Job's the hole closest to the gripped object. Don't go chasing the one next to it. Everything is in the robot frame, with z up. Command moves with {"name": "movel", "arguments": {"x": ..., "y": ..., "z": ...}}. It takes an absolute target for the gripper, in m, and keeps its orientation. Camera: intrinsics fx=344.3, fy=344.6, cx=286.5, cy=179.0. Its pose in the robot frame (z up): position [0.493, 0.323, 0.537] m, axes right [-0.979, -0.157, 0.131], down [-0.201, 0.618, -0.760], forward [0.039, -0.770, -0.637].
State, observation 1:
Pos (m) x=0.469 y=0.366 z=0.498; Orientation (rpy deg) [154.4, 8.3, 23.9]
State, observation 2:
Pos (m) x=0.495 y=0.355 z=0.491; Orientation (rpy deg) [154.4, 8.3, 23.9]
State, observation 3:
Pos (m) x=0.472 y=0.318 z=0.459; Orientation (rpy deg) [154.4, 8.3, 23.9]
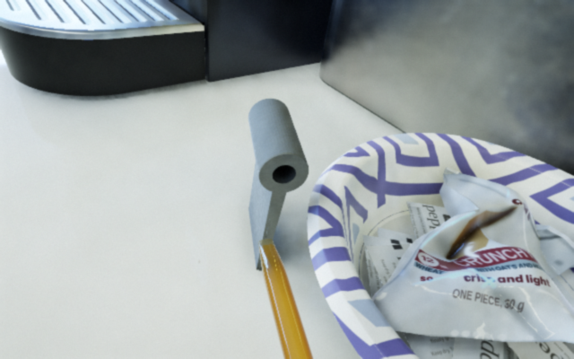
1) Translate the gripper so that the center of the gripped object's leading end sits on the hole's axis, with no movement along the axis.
{"name": "movel", "arguments": {"x": 0.463, "y": 0.315, "z": 0.458}}

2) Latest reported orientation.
[154.4, 8.3, 23.9]
